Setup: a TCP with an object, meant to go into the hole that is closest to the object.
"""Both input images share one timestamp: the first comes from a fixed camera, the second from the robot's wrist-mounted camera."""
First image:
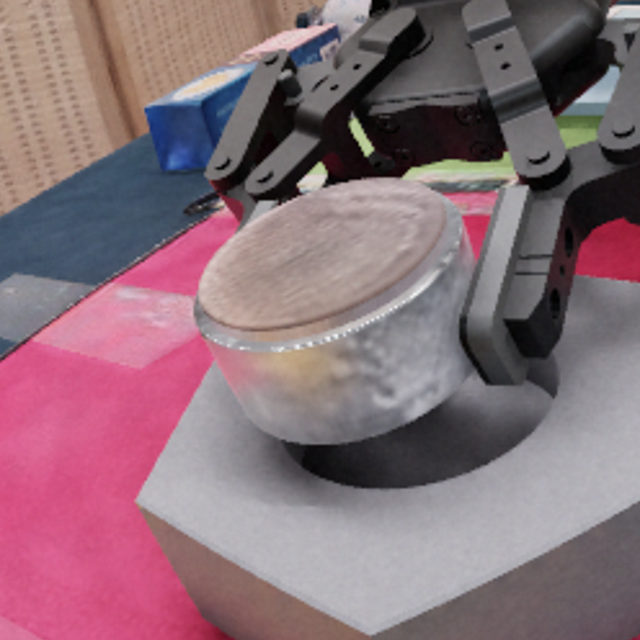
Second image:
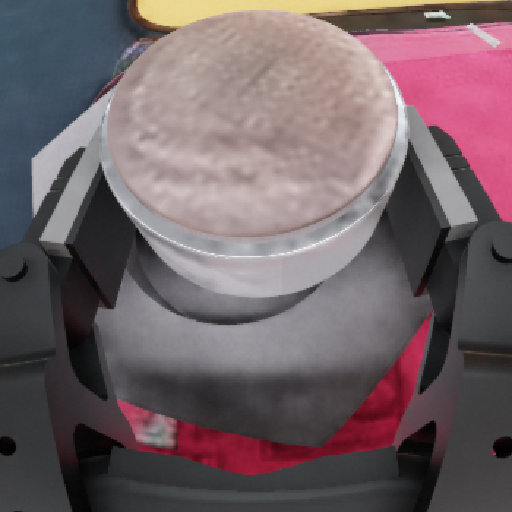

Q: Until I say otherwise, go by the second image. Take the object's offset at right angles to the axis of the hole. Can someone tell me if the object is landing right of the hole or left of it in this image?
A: It's landing right of it.

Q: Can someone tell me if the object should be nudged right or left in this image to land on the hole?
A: It should be nudged left.

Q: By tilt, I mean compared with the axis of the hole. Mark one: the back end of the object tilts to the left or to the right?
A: right

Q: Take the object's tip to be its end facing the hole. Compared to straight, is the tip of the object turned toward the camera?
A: Yes

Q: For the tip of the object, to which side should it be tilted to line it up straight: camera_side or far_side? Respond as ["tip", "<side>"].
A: ["tip", "far_side"]
